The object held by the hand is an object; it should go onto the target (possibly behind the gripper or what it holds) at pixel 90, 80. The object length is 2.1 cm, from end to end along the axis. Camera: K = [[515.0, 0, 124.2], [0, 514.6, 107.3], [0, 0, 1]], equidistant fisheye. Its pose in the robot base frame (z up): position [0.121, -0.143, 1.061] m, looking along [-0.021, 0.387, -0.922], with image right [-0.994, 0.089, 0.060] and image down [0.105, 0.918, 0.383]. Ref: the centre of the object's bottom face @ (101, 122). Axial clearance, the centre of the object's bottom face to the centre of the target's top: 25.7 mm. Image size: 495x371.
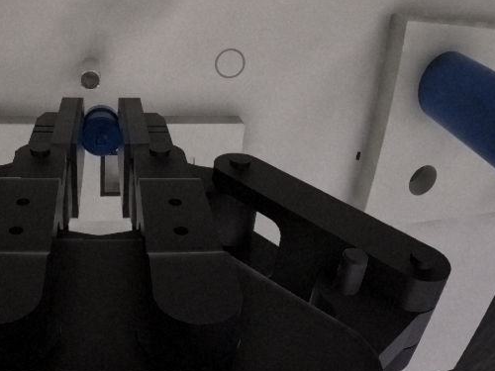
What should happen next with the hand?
Tilt the object's rear end 9 degrees away from the camera, pivoting on its leading end. Shift the object 3.5 mm left and 5.7 mm toward the camera. Then guide it straight on.
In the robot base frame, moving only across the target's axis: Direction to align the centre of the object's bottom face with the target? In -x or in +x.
+x
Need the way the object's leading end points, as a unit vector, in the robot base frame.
[-0.01, 0.15, -0.99]
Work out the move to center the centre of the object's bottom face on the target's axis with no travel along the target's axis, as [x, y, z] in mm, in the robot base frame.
[3.0, -6.0, 0.0]
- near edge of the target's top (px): (89, 70)
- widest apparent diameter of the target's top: 22 px
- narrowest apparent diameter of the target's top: 20 px
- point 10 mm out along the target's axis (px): (90, 89)
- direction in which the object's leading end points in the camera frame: [-0.04, -0.24, 0.97]
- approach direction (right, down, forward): [-0.06, -0.38, 0.92]
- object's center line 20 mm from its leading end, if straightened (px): (102, 150)
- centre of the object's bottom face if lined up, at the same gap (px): (90, 106)
